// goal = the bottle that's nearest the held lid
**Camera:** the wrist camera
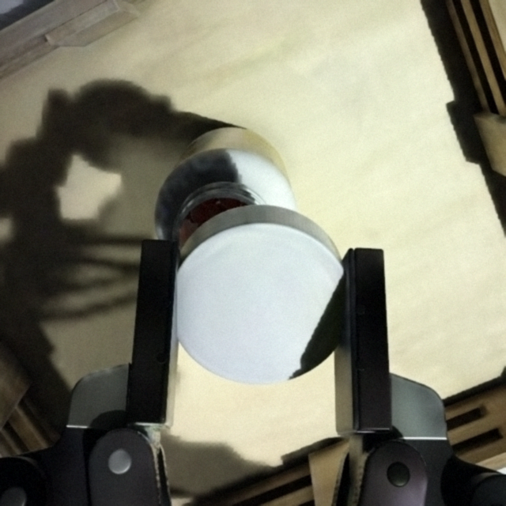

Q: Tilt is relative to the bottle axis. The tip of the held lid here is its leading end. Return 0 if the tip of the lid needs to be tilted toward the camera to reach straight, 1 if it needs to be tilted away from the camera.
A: 1
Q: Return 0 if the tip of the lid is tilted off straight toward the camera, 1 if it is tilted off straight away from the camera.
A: 0
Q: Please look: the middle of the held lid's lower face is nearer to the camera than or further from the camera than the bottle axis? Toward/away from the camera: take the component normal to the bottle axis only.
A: Nearer
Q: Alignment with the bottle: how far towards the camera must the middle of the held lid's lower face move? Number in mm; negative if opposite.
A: -12
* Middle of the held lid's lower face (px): (259, 285)
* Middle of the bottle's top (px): (223, 241)
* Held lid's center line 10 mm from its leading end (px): (260, 306)
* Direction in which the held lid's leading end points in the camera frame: [-0.02, -0.40, 0.92]
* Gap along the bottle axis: 68 mm
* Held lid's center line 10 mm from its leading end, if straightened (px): (260, 302)
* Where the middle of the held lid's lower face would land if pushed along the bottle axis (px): (256, 210)
